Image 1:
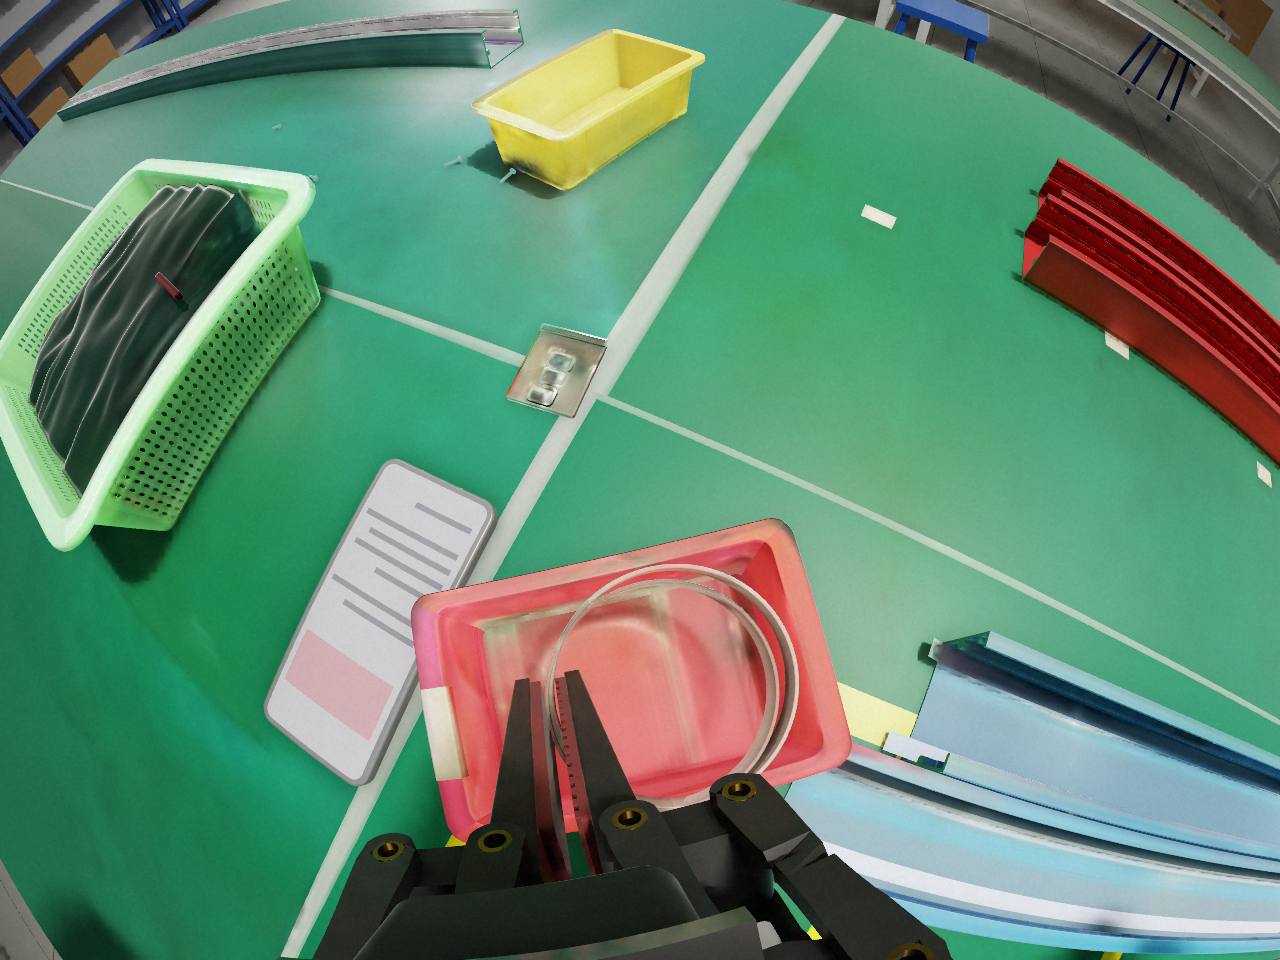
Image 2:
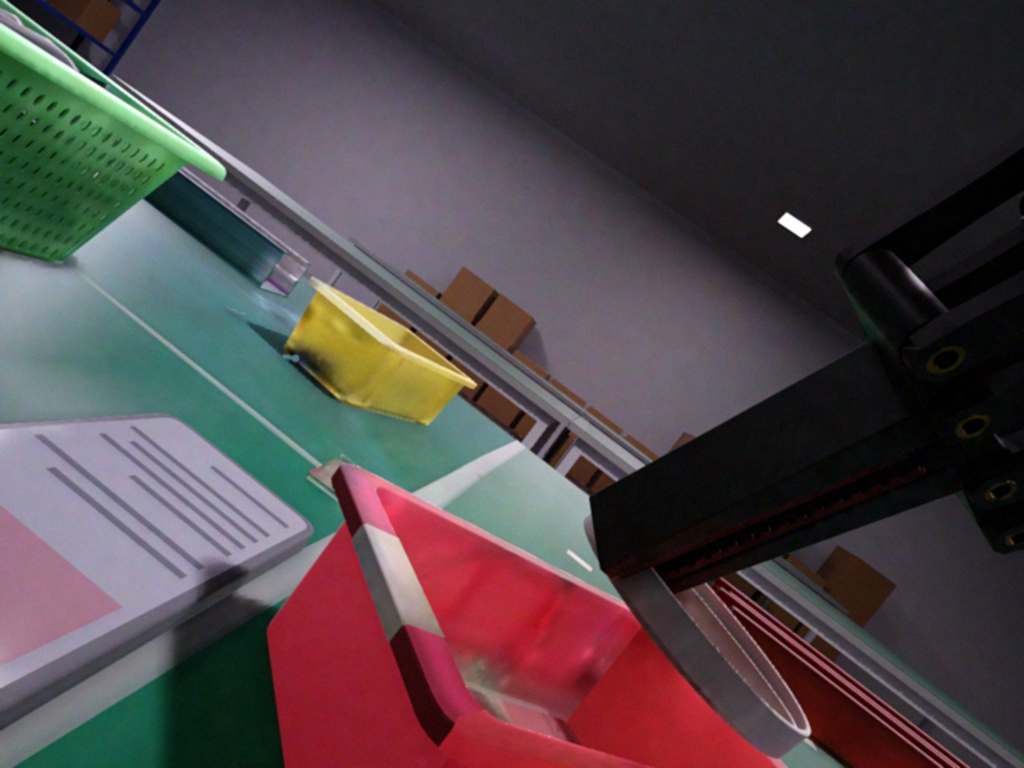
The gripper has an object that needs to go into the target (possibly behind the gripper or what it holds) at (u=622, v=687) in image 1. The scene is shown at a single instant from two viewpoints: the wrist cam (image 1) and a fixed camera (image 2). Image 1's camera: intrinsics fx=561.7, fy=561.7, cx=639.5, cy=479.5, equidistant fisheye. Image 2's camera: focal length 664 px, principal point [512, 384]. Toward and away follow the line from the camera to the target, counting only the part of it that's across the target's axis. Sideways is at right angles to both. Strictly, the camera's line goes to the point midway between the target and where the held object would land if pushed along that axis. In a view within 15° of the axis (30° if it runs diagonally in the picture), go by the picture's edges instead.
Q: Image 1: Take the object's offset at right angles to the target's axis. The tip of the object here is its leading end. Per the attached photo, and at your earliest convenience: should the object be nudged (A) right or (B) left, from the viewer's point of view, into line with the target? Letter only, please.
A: B
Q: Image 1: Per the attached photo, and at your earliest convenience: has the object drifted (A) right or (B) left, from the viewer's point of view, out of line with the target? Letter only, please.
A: A
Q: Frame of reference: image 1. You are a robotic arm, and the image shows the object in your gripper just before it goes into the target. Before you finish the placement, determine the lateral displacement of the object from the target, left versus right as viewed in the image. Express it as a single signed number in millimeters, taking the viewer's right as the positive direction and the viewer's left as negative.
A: +14.7 mm
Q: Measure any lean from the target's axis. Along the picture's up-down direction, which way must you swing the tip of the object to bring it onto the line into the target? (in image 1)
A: Downward
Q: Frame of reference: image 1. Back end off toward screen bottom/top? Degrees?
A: Toward screen bottom, 6°
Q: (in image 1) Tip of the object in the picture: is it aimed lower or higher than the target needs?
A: higher
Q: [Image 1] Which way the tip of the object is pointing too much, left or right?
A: It points too much to the left.
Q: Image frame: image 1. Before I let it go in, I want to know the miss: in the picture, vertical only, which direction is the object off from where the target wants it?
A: Down
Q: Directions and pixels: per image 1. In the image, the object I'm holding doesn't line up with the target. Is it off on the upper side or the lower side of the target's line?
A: lower
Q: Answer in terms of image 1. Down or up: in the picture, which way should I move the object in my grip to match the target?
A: up
